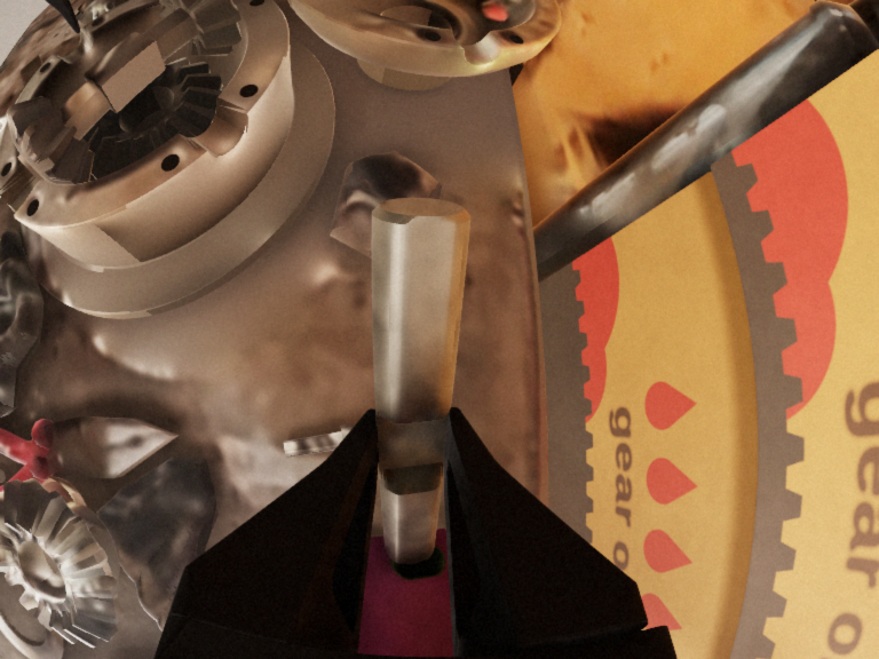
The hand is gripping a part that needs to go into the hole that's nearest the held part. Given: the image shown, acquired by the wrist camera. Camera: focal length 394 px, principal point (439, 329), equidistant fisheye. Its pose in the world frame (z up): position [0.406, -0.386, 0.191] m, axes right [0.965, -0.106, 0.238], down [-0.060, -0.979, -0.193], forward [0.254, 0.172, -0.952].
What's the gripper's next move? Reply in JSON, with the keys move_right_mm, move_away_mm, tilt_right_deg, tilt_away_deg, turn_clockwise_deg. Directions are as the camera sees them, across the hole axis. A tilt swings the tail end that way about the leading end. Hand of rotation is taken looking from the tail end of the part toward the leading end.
{"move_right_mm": 3.7, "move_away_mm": -4.8, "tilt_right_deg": 0, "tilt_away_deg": 12, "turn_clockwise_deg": 0}

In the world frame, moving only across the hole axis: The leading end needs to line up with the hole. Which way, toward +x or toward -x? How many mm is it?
+x, 2.4 mm

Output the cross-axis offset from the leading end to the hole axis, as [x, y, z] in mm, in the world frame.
[2.4, -2.8, 4.7]

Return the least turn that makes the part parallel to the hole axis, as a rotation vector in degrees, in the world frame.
[-12, 2, -2]

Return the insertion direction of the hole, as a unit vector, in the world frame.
[-0.03, -0.87, -0.50]

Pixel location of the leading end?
(409, 546)

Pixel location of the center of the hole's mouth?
(418, 560)

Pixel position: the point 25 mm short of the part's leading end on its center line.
(410, 514)

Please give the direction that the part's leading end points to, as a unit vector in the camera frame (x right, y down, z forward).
[-0.07, 0.86, 0.51]

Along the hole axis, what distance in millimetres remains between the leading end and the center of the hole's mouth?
3.5 mm

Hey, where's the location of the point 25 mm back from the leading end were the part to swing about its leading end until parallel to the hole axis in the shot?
(410, 503)

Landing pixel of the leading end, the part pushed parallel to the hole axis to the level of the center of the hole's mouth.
(409, 551)
